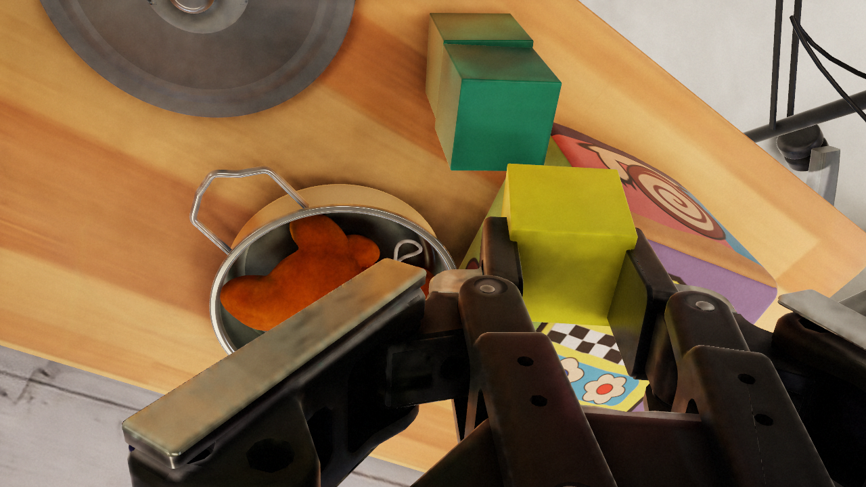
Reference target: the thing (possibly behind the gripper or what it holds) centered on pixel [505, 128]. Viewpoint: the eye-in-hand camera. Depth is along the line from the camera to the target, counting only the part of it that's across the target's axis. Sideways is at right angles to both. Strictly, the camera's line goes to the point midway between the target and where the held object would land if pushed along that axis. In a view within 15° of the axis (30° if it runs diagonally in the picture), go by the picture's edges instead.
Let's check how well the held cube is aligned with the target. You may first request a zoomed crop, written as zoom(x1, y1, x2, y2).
zoom(360, 0, 710, 350)
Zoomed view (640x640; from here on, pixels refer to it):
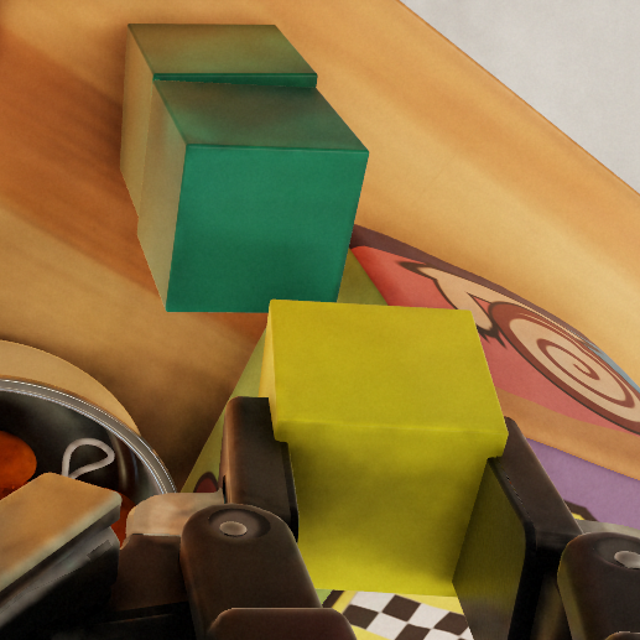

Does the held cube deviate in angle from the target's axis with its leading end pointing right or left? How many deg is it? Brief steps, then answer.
Leading end at [355, 387]
20 mm back along its center line: [368, 473]
If it were straight, that would be at [400, 466]
The difference has a component of 31.4 px left
At about 7.37 px/mm, that's 31.4 / 7.37 = 4.3 mm
Its tail end leans asin(4.3 / 20) = 12° that way, so its leading end points right
=> Right, 12°

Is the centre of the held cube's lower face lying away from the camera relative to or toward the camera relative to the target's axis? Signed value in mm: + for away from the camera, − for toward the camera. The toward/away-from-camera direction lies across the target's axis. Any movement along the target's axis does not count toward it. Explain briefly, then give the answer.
Leading end at [355, 387], target at [265, 234]
Gap along the axis ≈ 24.8 mm
Pushed straight on, it lands at [309, 307]
Its miss has a component of 84.9 px away from the camera
Scale that way ≈ 5.18 px/mm
Offset = 84.9 / 5.18 = 16.4 mm
=> 16.4

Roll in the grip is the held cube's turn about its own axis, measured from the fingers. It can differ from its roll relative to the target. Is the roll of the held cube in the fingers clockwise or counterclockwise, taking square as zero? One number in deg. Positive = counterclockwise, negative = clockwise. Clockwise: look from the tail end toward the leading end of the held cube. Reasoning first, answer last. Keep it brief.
Across its leading end, its midline runs from [259, 381] to [451, 393]
Square in the fingers, that would run from [259, 380] to [451, 393]
So it's rolled about 1° counterclockwise
=> 1

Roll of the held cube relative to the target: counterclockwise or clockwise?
Counterclockwise

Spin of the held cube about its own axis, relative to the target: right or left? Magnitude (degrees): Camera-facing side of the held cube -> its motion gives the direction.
Left, 4°
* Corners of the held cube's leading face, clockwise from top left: [270, 298], [472, 310], [432, 467], [250, 456]
